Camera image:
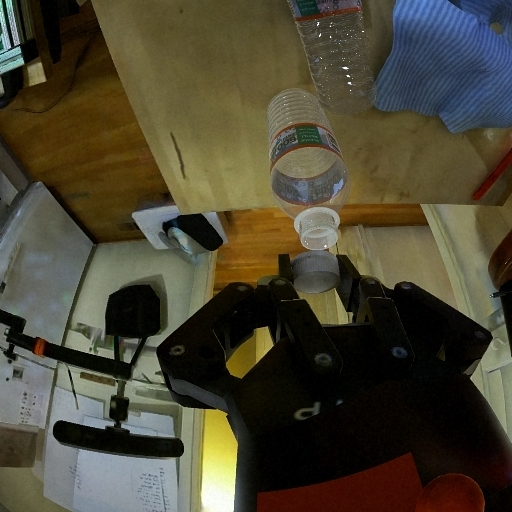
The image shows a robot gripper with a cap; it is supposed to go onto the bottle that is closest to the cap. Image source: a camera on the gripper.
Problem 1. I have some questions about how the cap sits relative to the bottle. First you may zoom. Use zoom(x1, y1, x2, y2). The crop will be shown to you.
zoom(260, 200, 360, 300)
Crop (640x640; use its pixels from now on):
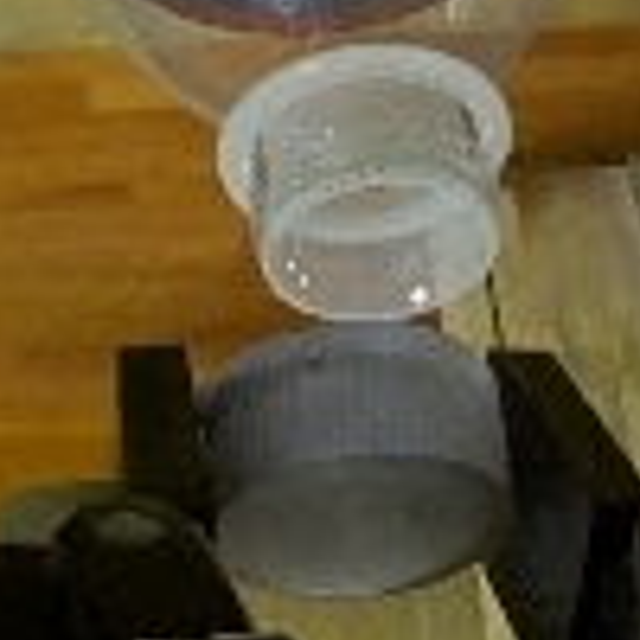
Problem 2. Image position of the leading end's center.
[344, 405]
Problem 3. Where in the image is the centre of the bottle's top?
[381, 254]
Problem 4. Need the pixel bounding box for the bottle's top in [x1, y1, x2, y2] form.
[260, 176, 500, 322]
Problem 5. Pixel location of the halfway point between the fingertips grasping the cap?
[329, 434]
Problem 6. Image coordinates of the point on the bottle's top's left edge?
[261, 270]
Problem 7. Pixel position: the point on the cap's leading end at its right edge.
[496, 384]
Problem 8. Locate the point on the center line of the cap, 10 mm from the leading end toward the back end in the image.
[355, 493]
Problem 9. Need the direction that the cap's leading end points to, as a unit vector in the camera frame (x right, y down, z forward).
[0.02, -0.82, 0.56]
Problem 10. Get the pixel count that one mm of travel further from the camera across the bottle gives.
5.8
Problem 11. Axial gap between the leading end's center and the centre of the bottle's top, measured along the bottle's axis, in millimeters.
16 mm
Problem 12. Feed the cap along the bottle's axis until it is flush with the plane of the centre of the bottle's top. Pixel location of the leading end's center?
[329, 273]
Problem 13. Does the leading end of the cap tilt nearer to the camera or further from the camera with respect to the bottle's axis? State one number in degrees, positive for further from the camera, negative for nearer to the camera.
+1
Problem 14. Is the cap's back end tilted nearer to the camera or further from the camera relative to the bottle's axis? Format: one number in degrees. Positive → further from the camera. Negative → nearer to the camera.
-1
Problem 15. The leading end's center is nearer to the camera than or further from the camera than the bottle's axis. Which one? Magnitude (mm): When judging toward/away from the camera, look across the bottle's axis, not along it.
Further, 2 mm
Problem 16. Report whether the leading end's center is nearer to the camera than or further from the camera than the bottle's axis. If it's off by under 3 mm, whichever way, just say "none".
none
